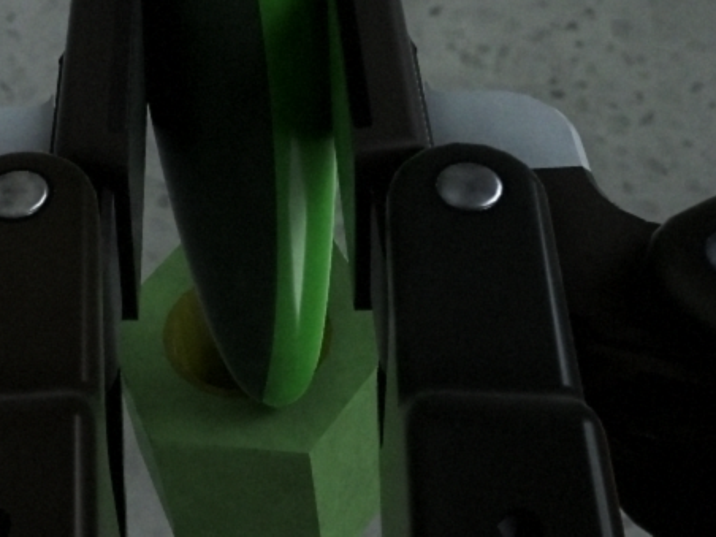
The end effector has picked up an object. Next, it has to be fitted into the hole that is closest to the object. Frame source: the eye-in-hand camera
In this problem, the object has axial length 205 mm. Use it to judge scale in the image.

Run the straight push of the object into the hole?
No. Tilt the object's back end 16° to the near side, pivoting on its leading end. Shift the object 0.0027 m left and 0.0106 m to the far side. Then guide it straight in.
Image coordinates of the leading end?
[279, 397]
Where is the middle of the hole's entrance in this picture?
[246, 332]
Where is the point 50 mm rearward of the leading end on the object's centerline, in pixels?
[230, 29]
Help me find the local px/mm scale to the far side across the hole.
6.5
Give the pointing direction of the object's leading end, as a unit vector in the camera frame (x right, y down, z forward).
[0.15, 0.88, 0.45]
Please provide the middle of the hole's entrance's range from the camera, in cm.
17.1 cm
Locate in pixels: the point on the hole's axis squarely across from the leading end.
[246, 329]
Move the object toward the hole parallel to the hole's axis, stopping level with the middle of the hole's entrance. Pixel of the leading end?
[279, 400]
